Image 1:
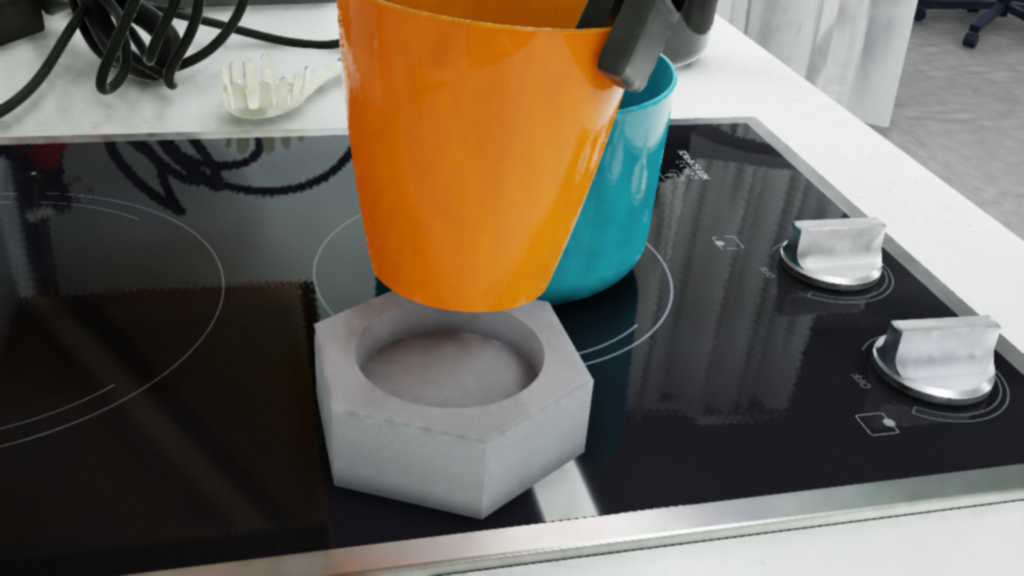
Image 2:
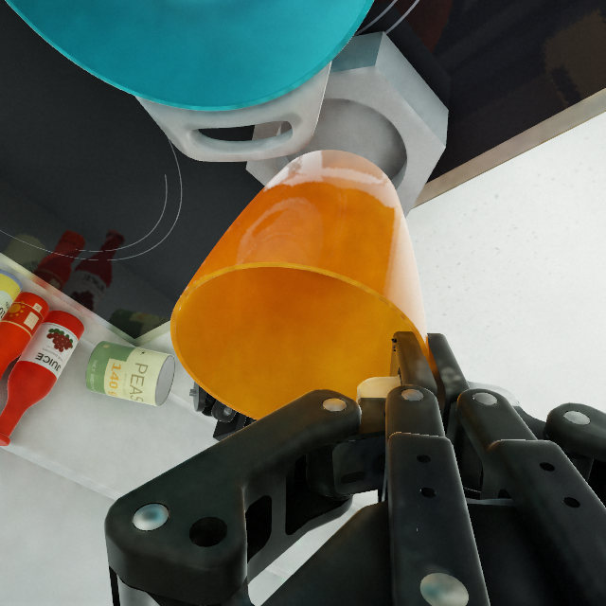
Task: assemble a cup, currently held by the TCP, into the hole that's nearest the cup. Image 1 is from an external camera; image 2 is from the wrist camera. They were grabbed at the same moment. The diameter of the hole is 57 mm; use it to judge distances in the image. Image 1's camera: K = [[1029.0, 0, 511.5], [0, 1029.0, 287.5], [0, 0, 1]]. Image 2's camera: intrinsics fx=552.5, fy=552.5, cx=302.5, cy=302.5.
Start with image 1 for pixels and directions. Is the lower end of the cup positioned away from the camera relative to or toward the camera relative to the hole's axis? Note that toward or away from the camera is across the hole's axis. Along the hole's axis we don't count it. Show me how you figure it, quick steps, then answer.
Image 1: leading end at (460, 271), hole at (450, 349)
Image 2: leading end at (334, 205), hole at (339, 159)
Let g be the gap along the axis, d the offset away from image 1's camera, and s the offset to the right in image 1
s ≈ 2.1 mm
In image 1 it looks 22.4 mm out along the axis: 0.82 g + 0.57 d = 22.4
In image 2 it looks 17.4 mm out along the axis: 0.61 g - 0.6 d - 0.52 s = 17.4
Solving: g = 28.6 mm, d = -1.8 mm
Answer: Toward
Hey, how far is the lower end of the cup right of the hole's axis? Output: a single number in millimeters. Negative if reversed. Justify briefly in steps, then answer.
Leading end at (460, 271), hole at (450, 349)
Gap along the axis ≈ 28.5 mm
Pushed straight in, it lands at (456, 353)
Its miss has a component of 6.9 px right
Scale that way ≈ 3.34 px/mm
Offset = 6.9 / 3.34 = 2.1 mm
Answer: 2.1
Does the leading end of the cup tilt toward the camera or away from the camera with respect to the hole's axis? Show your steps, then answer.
Leading end at (460, 271)
50 mm back along its center line: (479, 101)
If it were straight, that would be at (468, 105)
The difference has a component of 5.0 px away from the camera
At about 1.38 px/mm, that's 5.0 / 1.38 = 3.6 mm
Its rear end leans asin(3.6 / 50) = 4° that way, so its leading end points toward the camera
Answer: Toward
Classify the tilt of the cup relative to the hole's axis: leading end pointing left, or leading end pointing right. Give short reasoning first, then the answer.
Leading end at (460, 271)
50 mm back along its center line: (479, 101)
If it were straight, that would be at (468, 105)
The difference has a component of 10.3 px right
At about 3.82 px/mm, that's 10.3 / 3.82 = 2.7 mm
Its rear end leans asin(2.7 / 50) = 3° that way, so its leading end points left
Answer: Left
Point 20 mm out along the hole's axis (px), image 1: (452, 293)
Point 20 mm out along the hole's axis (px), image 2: (331, 189)
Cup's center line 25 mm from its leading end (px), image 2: (324, 246)
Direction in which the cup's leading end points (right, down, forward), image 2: [0.19, -0.71, 0.68]
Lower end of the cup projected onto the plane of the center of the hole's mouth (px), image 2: (345, 161)
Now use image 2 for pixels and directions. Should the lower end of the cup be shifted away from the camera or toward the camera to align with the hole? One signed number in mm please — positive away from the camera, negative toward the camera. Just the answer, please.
-0.2
